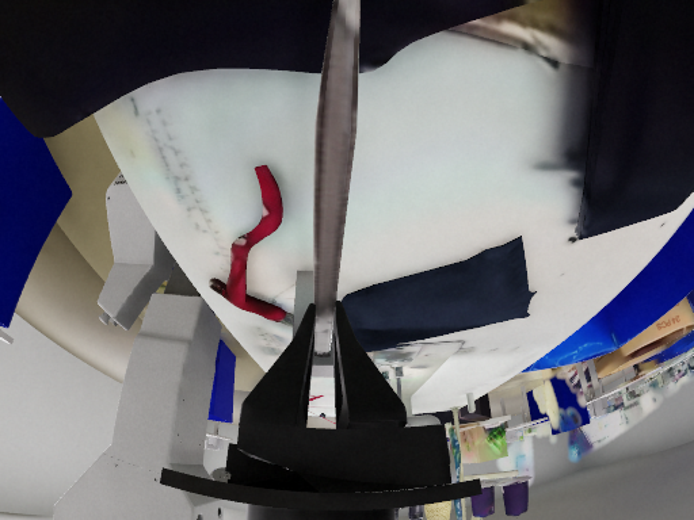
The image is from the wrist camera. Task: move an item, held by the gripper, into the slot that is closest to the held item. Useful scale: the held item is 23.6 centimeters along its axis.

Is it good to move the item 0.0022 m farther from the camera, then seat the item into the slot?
Yes. It's already straight, so go ahead.
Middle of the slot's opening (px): (322, 354)
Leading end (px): (322, 350)
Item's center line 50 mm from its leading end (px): (323, 323)
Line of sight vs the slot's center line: 20 degrees
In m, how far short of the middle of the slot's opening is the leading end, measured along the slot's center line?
Unclear at this size: about 0.0000 to 0.0190 m. A closer look would help.
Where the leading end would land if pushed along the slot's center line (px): (322, 357)
